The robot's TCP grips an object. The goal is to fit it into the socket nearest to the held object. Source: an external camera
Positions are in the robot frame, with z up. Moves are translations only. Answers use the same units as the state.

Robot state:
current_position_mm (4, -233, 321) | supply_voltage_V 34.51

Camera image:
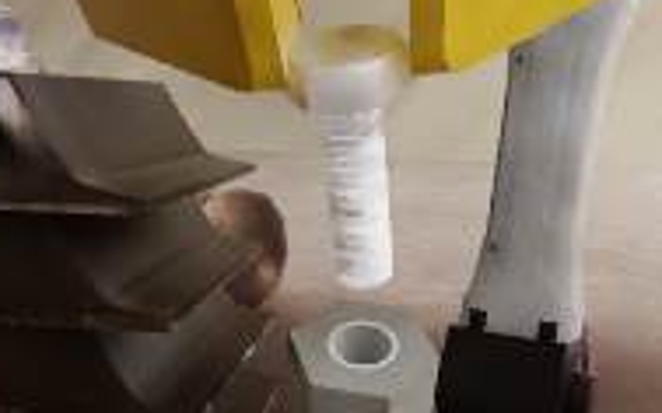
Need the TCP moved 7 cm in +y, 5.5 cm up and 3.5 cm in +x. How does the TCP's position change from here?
(35, 70, 55)
